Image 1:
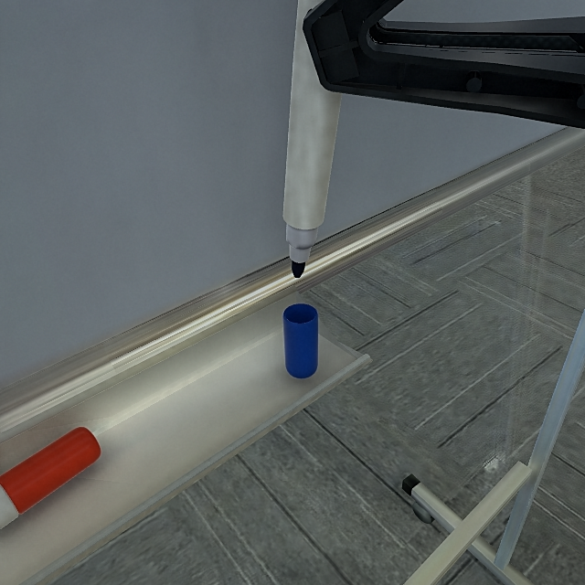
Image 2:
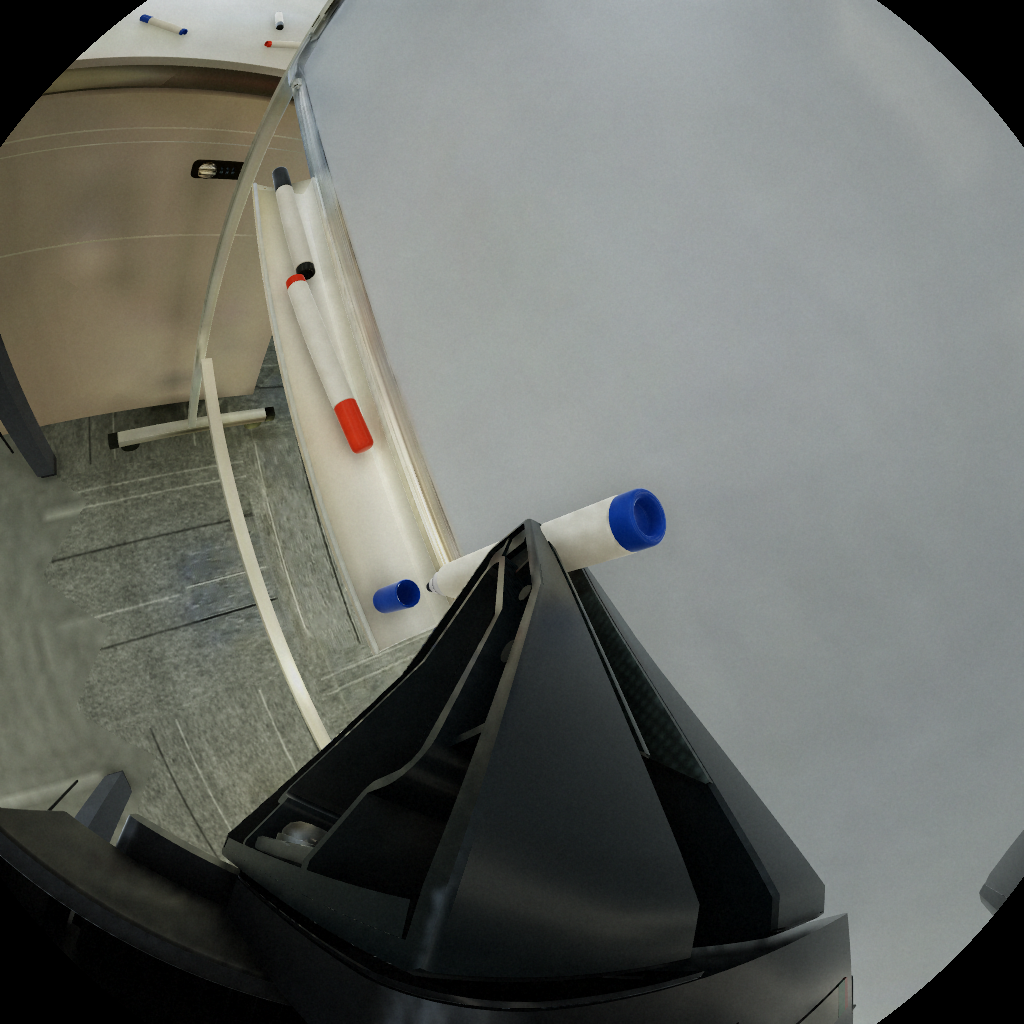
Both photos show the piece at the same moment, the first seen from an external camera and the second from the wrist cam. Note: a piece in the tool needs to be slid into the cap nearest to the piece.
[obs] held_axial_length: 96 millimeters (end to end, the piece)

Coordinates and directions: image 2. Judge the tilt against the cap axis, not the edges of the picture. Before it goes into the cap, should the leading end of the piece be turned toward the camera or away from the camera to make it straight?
toward

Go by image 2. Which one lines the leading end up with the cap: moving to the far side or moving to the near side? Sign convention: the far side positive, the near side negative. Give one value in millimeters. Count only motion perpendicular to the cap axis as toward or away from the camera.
-1.9
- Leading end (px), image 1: (297, 277)
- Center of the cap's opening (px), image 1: (300, 313)
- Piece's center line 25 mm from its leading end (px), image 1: (305, 202)
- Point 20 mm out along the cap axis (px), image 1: (300, 256)
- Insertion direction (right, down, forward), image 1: [0.01, 0.82, 0.58]
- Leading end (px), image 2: (428, 587)
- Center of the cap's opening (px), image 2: (408, 593)
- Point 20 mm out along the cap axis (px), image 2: (435, 584)
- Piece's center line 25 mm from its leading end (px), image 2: (459, 578)
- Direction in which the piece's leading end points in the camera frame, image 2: [-0.54, 0.26, 0.80]
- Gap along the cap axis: 11.9 mm
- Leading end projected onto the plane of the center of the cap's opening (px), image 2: (412, 592)
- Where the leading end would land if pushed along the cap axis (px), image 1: (297, 310)

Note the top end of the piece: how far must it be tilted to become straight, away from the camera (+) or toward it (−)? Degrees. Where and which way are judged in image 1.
6°
